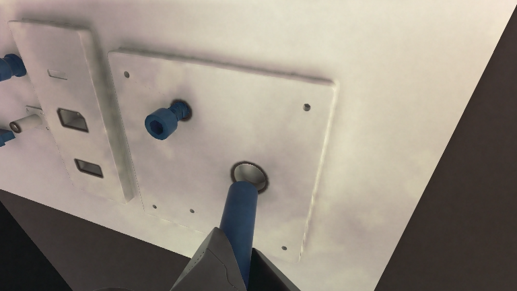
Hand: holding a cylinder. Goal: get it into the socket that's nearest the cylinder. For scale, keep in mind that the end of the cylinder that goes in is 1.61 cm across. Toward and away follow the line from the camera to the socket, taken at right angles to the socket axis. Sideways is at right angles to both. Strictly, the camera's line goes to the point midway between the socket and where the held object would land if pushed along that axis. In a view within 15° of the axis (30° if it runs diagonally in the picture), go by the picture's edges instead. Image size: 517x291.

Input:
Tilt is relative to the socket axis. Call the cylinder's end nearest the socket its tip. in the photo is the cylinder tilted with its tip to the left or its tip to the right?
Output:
left
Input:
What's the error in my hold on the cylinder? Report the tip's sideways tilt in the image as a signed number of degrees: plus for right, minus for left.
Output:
-14°
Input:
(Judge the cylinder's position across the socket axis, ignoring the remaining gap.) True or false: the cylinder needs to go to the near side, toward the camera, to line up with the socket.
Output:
True
